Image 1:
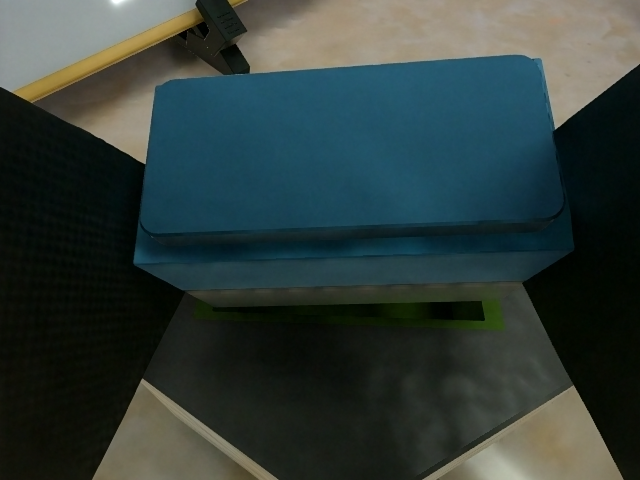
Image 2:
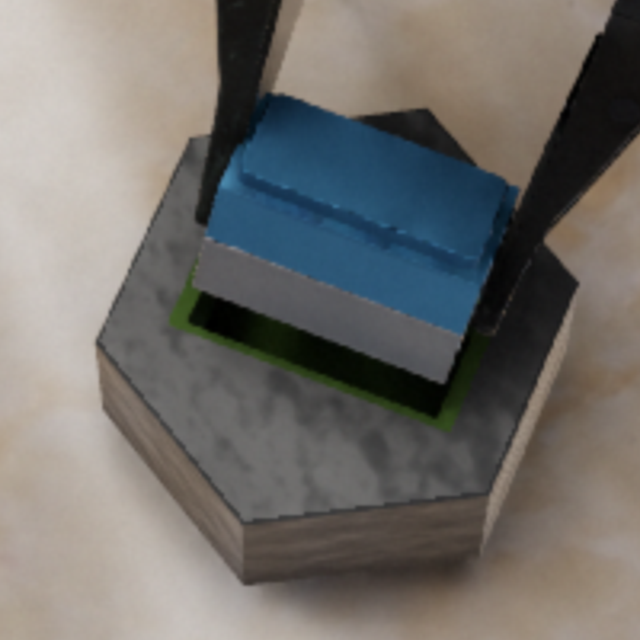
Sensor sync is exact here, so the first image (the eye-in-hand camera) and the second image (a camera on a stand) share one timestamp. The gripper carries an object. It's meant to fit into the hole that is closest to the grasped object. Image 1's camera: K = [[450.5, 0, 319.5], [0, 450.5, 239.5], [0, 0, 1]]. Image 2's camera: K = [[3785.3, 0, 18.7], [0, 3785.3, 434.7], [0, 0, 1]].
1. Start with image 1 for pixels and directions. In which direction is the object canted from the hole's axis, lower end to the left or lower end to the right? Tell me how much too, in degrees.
right, 3°
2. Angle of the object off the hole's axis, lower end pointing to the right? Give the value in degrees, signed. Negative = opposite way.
3
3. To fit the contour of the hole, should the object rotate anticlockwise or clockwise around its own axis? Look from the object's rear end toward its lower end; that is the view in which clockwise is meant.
clockwise
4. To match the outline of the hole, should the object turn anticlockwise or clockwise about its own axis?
clockwise
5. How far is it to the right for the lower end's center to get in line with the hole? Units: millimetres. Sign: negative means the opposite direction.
-0.5
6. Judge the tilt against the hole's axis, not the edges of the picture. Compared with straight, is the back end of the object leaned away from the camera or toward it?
Toward the camera
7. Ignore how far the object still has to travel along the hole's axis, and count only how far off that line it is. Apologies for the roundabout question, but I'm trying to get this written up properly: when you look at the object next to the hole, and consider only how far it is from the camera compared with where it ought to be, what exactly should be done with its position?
Move it farther from the camera
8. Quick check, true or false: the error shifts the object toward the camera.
True
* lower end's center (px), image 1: (351, 236)
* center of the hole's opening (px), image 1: (347, 258)
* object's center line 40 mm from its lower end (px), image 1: (342, 152)
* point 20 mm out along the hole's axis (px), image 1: (350, 208)
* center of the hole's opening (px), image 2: (336, 312)
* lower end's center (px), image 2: (338, 287)
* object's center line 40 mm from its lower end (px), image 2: (372, 182)
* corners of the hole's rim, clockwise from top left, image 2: (238, 207), (487, 301), (436, 418), (186, 322)
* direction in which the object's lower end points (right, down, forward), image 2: [-0.13, 0.57, 0.81]
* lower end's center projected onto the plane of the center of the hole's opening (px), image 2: (337, 306)
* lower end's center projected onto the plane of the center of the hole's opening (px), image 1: (349, 263)
